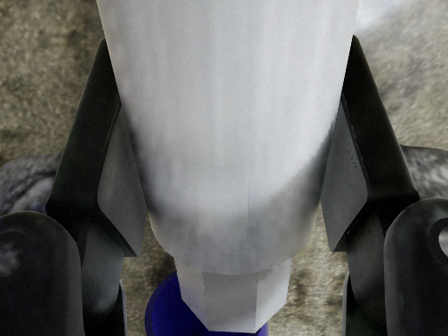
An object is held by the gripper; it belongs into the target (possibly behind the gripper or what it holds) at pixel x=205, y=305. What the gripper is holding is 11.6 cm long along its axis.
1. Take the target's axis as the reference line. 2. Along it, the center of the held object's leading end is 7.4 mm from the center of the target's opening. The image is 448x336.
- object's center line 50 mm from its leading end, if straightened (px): (210, 123)
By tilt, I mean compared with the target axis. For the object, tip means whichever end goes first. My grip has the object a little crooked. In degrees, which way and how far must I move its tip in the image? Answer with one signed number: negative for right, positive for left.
-4°
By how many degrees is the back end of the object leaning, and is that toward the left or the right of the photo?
4°, toward the right.
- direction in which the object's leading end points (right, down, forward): [0.03, 0.79, 0.62]
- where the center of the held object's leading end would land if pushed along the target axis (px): (236, 299)
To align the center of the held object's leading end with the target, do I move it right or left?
left
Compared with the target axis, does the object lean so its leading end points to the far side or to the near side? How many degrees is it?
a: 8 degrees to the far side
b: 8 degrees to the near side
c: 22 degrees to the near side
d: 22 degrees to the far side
a
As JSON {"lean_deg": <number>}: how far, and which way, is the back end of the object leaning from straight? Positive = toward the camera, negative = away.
{"lean_deg": 8}
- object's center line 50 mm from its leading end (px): (231, 136)
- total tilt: 9 degrees
